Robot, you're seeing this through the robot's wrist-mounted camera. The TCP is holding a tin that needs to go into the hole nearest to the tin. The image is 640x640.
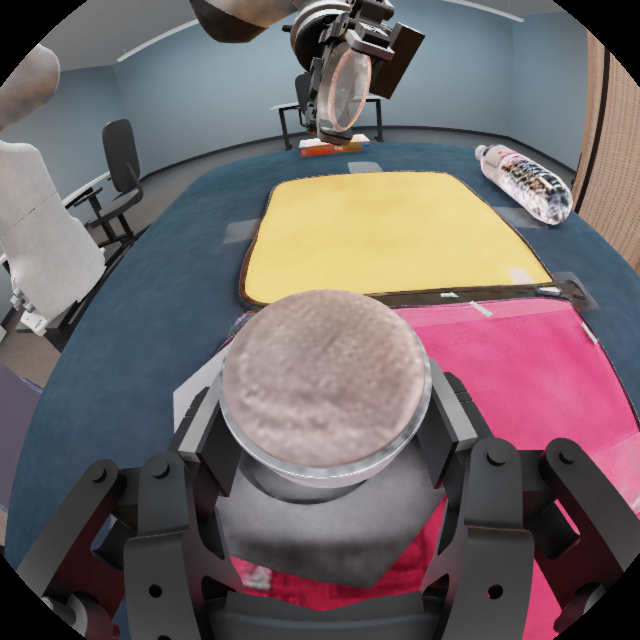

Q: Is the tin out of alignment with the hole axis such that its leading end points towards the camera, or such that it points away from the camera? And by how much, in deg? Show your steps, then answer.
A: Leading end at (327, 402)
20 mm back along its center line: (323, 375)
If it were straight, that would be at (320, 373)
The difference has a component of 3.2 px towards the camera
At about 3.06 px/mm, that's 3.2 / 3.06 = 1.0 mm
Its upper end leans asin(1.0 / 20) = 3° that way, so its leading end points away from the camera
So: away, 3°
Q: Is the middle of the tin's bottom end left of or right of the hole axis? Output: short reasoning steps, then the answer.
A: Leading end at (327, 402), hole at (306, 421)
Gap along the axis ≈ 11.7 mm
Pushed straight in, it lands at (330, 415)
Its miss has a component of 24.6 px right
Scale that way ≈ 2.65 px/mm
Offset = 24.6 / 2.65 = 9.3 mm
So: right
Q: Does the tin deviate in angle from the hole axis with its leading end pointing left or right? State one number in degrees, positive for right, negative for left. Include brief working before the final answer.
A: Leading end at (327, 402)
20 mm back along its center line: (323, 375)
If it were straight, that would be at (320, 373)
The difference has a component of 2.6 px right
At about 3.59 px/mm, that's 2.6 / 3.59 = 0.7 mm
Its upper end leans asin(0.7 / 20) = 2° that way, so its leading end points left
So: -2
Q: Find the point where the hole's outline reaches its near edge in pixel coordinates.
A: (334, 500)
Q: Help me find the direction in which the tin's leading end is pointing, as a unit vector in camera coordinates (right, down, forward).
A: [0.07, 0.64, 0.76]
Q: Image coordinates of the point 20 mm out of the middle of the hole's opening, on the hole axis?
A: (295, 399)
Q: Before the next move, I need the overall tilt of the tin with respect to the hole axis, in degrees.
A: 4°
